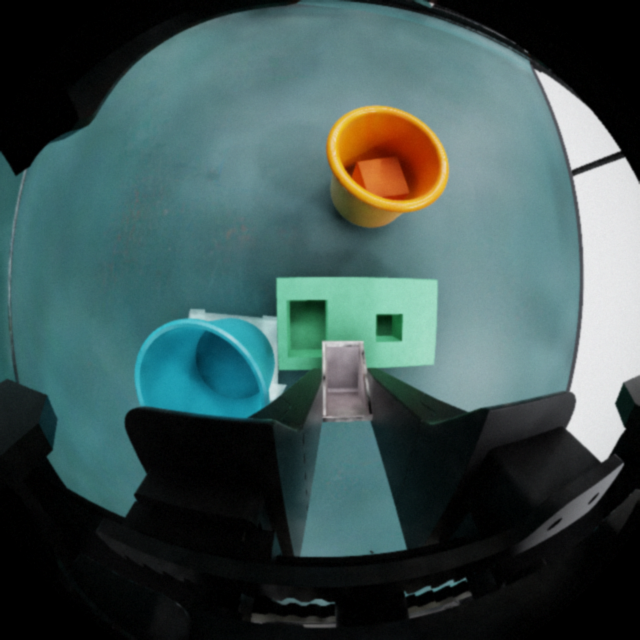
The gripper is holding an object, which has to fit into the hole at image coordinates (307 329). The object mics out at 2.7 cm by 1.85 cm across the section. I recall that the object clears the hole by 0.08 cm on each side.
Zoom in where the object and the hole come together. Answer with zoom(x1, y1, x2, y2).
zoom(230, 280, 430, 480)
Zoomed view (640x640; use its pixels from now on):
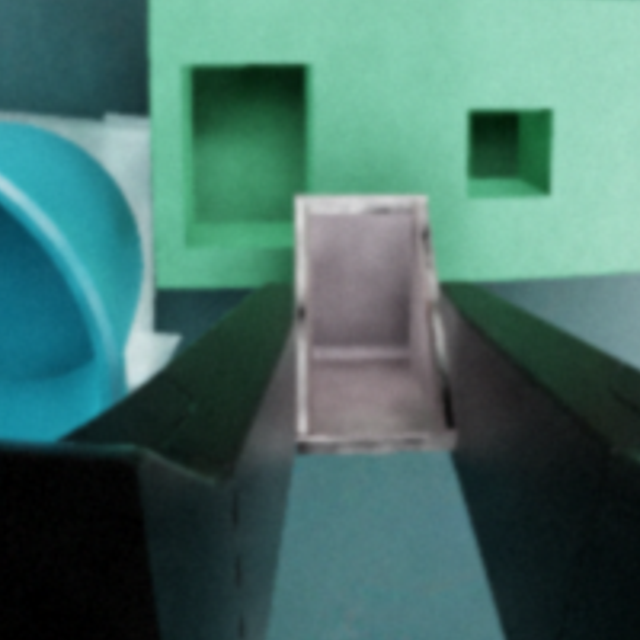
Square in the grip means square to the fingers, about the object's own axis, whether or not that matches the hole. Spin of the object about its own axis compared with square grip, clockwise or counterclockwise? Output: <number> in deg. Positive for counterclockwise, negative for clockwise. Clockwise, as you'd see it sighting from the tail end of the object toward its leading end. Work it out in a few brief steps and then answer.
Across its leading end, its midline runs from [295, 285] to [422, 283]
Square in the fingers, that would run from [295, 284] to [422, 283]
So it's rolled about 0°
Answer: 0
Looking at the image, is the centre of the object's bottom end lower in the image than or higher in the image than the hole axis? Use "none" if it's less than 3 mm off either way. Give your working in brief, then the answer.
Leading end at [359, 284], hole at [247, 157]
Gap along the axis ≈ 11.2 mm
Pushed straight in, it lands at [350, 264]
Its miss has a component of 107.5 px down in the image
Scale that way ≈ 6.29 px/mm
Offset = 107.5 / 6.29 = 17.1 mm
Answer: lower
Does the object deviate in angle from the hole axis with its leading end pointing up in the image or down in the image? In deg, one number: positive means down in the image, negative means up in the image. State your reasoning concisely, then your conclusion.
Leading end at [359, 284]
30 mm back along its center line: [379, 345]
If it were straight, that would be at [389, 361]
The difference has a component of 15.8 px up in the image
At about 8.33 px/mm, that's 15.8 / 8.33 = 1.9 mm
Its tail end leans asin(1.9 / 30) = 4° that way, so its leading end points down in the image
Answer: 4
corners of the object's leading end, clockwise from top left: [294, 192], [423, 191], [419, 370], [295, 373]
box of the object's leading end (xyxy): [294, 191, 423, 373]
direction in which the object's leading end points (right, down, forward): [0.01, -0.04, 1.00]
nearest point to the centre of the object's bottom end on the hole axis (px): [246, 168]
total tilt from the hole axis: 4°
